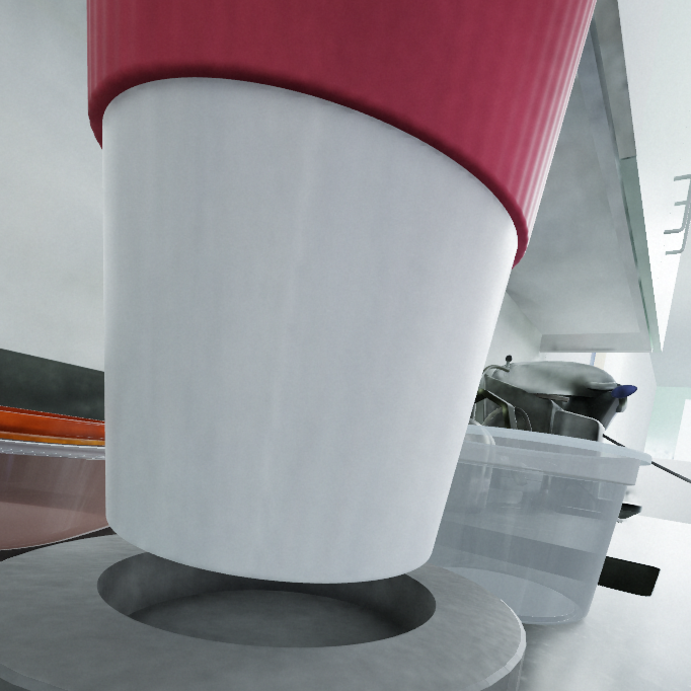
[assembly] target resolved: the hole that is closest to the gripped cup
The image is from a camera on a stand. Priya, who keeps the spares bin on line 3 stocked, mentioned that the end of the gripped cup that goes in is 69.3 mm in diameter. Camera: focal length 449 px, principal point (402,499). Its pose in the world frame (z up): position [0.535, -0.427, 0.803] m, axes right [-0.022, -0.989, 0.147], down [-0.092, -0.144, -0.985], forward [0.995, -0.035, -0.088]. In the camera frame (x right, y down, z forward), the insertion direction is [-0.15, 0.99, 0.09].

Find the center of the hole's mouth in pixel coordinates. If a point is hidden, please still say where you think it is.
(283,579)
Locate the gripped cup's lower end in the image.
(284,525)
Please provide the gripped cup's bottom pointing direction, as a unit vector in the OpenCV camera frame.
[-0.18, 0.97, 0.17]
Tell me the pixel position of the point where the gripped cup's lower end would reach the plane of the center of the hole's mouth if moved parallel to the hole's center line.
(277,580)
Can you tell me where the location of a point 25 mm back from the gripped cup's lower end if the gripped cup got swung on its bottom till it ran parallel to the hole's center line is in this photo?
(298,414)
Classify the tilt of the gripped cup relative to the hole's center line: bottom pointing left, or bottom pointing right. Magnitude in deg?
1° left
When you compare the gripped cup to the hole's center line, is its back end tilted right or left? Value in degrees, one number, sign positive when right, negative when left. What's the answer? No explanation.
1
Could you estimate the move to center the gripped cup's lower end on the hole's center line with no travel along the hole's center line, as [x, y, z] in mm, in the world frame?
[1.5, -1.0, 0.0]
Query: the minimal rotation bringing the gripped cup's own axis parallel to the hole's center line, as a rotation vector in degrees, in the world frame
[-2, 5, 0]
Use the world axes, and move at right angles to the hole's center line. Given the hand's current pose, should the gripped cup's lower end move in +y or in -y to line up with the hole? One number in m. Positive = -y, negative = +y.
0.0010
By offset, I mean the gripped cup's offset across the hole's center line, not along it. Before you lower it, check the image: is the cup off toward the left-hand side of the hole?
Yes
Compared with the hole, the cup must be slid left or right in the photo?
Right
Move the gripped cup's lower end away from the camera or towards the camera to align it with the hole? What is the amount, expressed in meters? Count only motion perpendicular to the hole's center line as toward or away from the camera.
0.0013 m away
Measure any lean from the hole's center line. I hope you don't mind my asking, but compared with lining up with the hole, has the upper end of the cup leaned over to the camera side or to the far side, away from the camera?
Camera side
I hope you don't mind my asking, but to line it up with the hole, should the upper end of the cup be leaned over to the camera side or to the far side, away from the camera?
Far side
